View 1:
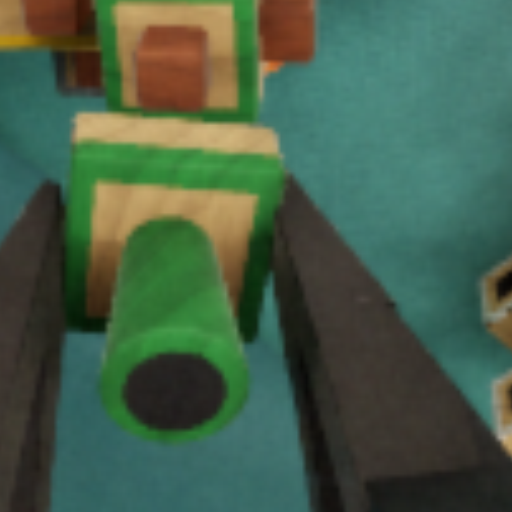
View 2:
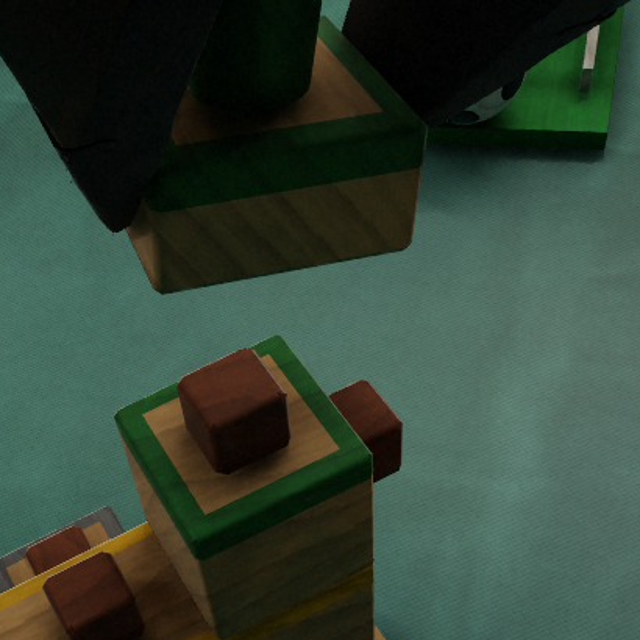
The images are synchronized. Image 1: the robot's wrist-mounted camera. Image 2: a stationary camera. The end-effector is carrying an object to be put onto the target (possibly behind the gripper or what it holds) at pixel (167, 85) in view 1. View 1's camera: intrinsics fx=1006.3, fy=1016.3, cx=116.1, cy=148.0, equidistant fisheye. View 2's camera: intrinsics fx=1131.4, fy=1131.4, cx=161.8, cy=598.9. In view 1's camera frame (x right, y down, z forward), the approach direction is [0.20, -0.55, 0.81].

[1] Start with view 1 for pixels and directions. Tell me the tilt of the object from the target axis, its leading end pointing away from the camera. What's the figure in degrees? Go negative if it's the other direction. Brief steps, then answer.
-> Leading end at (165, 205)
30 mm back along its center line: (171, 312)
If it were straight, that would be at (131, 332)
The difference has a component of 26.5 px nearer to the camera
At about 5.17 px/mm, that's 26.5 / 5.17 = 5.1 mm
Its rear end leans asin(5.1 / 30) = 10° that way, so its leading end points further from the camera
So: 10
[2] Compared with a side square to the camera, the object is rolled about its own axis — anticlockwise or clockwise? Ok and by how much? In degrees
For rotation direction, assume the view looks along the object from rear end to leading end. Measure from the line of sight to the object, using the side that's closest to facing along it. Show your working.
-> Across its leading end, its midline runs from (69, 197) to (260, 212)
Square to the camera, that would run from (69, 210) to (261, 200)
So it's rolled about 9° clockwise
So: 9° clockwise
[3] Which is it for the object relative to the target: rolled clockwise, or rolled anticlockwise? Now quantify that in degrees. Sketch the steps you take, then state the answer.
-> Across its leading end, its midline runs from (69, 197) to (260, 212)
Matched to the target, that would run from (69, 211) to (261, 198)
So it's rolled about 10° clockwise
So: 10° clockwise
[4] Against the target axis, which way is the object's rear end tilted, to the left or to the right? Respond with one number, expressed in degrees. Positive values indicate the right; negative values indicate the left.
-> 8
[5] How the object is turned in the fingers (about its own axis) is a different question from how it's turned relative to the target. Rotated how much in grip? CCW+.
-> -9°
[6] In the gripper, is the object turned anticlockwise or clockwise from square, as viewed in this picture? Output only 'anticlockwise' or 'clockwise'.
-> clockwise
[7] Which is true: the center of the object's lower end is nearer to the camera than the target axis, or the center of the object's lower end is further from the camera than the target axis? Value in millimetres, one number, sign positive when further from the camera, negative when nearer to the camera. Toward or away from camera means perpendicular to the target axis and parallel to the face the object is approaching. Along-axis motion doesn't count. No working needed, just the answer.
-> 1.9
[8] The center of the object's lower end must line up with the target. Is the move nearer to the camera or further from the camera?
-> Nearer
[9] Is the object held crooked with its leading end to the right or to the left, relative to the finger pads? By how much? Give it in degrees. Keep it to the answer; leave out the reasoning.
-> 0°
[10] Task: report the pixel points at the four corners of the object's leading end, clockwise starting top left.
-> (75, 108), (275, 125), (246, 292), (64, 278)
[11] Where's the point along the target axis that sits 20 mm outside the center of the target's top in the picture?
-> (149, 143)
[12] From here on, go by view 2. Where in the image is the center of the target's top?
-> (230, 384)
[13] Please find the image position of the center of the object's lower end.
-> (246, 210)
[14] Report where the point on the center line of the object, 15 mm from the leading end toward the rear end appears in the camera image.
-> (248, 89)
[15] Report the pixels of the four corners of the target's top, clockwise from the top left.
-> (174, 375), (247, 340), (287, 393), (211, 430)
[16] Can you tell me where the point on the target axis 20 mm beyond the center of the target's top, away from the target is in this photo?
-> (213, 285)
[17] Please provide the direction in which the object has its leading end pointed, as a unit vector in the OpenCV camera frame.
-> [0.04, 0.67, 0.75]
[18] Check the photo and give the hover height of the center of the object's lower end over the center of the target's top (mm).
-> 32.9
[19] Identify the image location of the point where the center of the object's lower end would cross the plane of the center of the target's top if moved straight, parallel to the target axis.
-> (268, 385)
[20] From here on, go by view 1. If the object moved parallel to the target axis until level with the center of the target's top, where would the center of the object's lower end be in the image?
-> (193, 101)
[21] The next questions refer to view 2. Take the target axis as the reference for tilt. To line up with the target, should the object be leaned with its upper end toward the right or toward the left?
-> Its upper end should be leaned toward the left.
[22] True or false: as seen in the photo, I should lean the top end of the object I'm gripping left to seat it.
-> True
